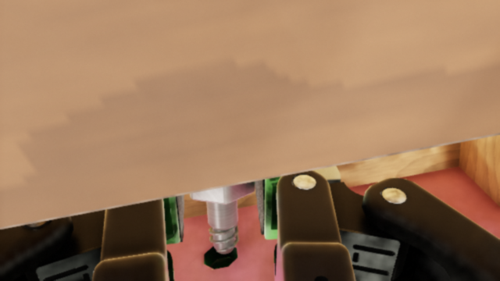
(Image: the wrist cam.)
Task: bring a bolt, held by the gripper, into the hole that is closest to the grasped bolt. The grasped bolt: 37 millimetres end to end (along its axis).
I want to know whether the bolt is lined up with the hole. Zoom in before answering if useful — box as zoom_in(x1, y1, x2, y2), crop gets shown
zoom_in(170, 161, 290, 281)
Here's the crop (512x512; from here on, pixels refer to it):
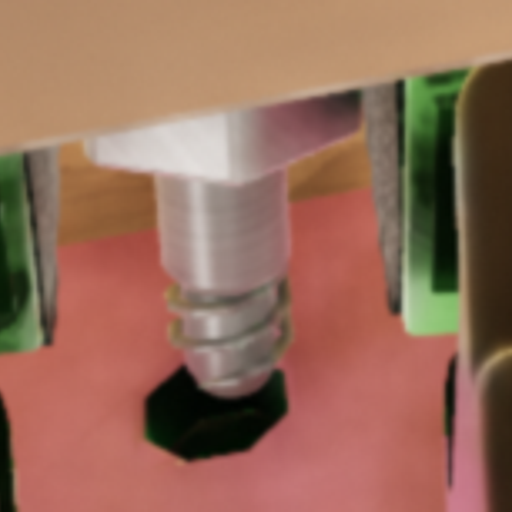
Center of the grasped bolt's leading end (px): (233, 379)
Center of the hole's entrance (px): (213, 398)
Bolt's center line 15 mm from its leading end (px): (223, 213)
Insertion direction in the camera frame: [0.16, 0.87, 0.47]
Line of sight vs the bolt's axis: 55°
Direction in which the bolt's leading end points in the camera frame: [0.03, 0.93, 0.36]
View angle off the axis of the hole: 48°
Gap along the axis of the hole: 2 mm
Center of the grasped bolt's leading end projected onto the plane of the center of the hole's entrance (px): (238, 397)
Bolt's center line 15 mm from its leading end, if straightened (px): (196, 229)

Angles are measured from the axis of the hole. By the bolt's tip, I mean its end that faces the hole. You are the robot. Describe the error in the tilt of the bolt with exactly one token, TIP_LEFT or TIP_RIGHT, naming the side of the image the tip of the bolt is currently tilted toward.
TIP_LEFT

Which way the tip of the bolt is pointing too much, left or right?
It points too much to the left.

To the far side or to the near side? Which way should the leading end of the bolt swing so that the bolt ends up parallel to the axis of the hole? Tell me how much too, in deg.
Far side, 6°

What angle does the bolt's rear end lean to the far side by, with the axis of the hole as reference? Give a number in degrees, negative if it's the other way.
6

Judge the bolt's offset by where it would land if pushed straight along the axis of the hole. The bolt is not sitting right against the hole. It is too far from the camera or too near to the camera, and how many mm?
Too near to the camera, by 1 mm.

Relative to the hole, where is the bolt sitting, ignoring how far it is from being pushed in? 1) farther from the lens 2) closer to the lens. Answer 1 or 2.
2
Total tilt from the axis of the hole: 10°
